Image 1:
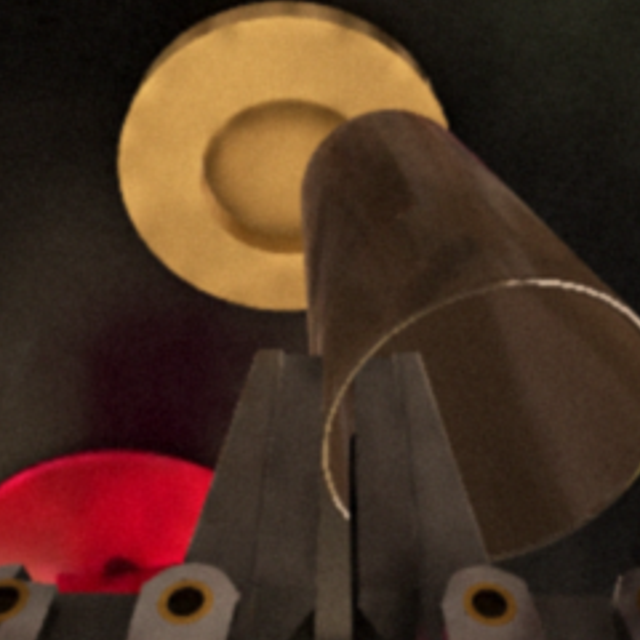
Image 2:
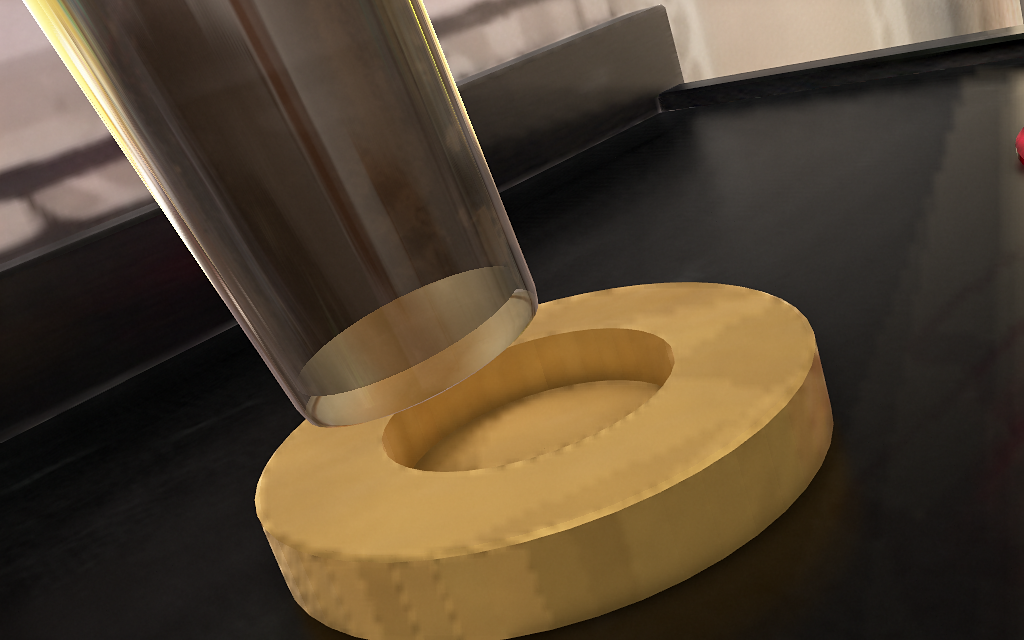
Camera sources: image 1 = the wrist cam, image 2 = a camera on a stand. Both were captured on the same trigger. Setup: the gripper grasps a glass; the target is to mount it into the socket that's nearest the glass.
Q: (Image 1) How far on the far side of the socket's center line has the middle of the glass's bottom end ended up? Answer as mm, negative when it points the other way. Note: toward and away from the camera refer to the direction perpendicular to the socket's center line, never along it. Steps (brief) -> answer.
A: Image 1: leading end at [385, 189], socket at [289, 181]
Image 2: leading end at [423, 357], socket at [526, 392]
Let g be the gap along the axis, d the offset away from image 1's camera, and s the offset to the right in image 1
s ≈ 28.3 mm
In image 1 it looks 2.5 mm out along the axis: 0.49 g + 0.87 d - 0.1 s = 2.5
In image 2 it looks 12.8 mm out along the axis: 0.93 g + 0.25 d + 0.26 s = 12.8
Solving: g = 5.0 mm, d = 3.3 mm
=> 3.3
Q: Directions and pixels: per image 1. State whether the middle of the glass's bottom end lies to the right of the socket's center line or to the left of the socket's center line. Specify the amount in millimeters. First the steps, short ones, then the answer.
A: Leading end at [385, 189], socket at [289, 181]
Gap along the axis ≈ 4.8 mm
Pushed straight in, it lands at [383, 181]
Its miss has a component of 93.1 px right
Scale that way ≈ 3.29 px/mm
Offset = 93.1 / 3.29 = 28.3 mm
=> 28.3 mm right
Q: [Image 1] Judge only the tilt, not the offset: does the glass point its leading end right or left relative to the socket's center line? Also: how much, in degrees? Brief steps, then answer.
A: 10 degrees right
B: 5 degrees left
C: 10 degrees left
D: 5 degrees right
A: Leading end at [385, 189]
50 mm back along its center line: [422, 269]
If it were straight, that would be at [406, 289]
The difference has a component of 16.9 px right
At about 4.02 px/mm, that's 16.9 / 4.02 = 4.2 mm
Its tail end leans asin(4.2 / 50) = 5° that way, so its leading end points left
=> B
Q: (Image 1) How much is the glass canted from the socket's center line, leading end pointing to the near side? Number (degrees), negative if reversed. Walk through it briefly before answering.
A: If it were straight, the glass would be seen about 31° from end-on
It's seen about 26° from end-on
Its tail end leans 31 - 26 = 5° to the near side, so its leading end points to the far side
=> -5
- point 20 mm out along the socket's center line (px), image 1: [290, 216]
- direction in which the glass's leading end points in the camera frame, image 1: [-0.17, -0.45, 0.88]
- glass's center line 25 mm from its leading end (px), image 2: [364, 246]
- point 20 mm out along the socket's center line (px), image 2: [492, 289]
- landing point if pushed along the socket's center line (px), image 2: [430, 379]
